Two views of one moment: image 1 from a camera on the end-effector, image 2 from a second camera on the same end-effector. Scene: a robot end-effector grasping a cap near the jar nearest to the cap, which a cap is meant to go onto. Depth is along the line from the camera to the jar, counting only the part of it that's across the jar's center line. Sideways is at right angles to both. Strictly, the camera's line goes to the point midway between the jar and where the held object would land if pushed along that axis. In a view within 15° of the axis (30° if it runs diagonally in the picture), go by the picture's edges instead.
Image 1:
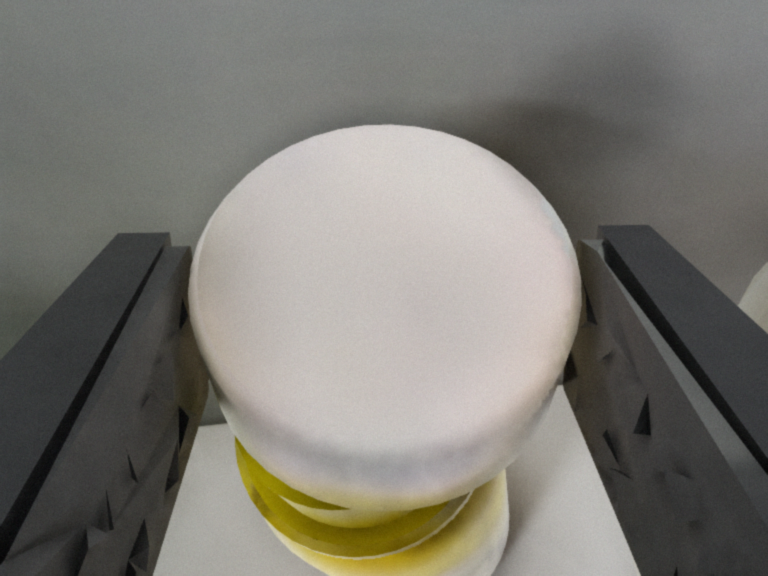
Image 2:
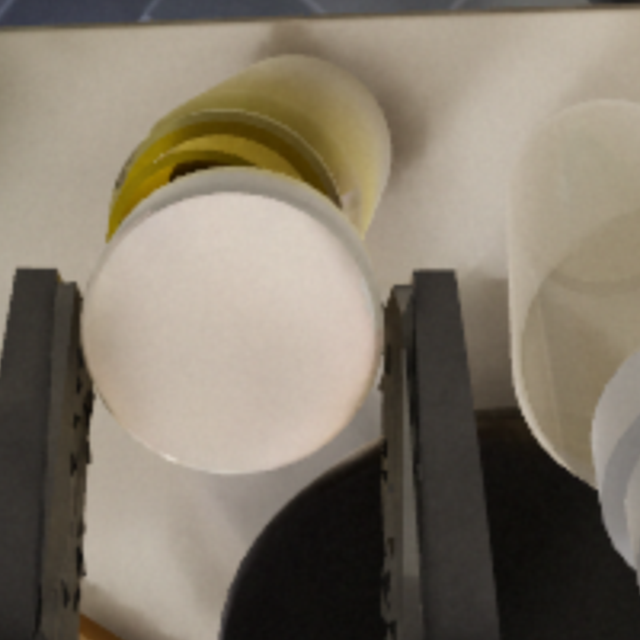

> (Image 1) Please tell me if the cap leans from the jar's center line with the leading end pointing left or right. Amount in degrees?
10.2 deg left

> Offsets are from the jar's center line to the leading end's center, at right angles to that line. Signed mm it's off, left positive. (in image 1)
-6.1 mm

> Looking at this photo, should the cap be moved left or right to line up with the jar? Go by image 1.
It should be moved left.

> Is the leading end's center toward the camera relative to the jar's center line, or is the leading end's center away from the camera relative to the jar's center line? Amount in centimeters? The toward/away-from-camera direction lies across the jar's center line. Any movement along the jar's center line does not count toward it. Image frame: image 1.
0.46 cm toward

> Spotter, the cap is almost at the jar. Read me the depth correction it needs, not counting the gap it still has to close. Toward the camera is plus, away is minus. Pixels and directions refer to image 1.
-4.6 mm

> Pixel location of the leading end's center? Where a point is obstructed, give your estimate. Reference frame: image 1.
(384, 346)

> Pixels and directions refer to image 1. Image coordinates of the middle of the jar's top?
(341, 392)

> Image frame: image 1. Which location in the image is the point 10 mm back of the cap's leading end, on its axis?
(384, 289)

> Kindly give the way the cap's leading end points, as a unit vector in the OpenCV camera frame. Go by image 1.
[0.00, 0.53, 0.85]

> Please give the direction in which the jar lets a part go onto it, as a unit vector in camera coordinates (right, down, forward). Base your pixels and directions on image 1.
[0.16, 0.45, 0.88]

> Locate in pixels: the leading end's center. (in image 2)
(237, 305)

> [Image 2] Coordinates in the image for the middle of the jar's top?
(205, 251)

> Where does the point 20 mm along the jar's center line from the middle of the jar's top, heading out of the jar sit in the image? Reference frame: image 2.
(163, 297)

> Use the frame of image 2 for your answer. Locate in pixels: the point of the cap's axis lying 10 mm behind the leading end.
(232, 326)

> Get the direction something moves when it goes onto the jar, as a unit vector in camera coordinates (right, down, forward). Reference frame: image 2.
[0.23, -0.10, 0.97]

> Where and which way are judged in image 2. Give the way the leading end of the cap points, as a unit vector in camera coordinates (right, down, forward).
[0.07, -0.02, 1.00]

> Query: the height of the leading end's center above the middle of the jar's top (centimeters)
1.61

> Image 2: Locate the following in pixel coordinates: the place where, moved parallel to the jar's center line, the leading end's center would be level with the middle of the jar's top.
(264, 266)

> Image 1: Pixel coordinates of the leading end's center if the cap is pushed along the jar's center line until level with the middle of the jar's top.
(407, 402)

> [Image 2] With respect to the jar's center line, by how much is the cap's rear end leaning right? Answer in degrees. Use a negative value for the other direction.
+9.0

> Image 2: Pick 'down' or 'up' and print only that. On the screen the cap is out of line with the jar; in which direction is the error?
down
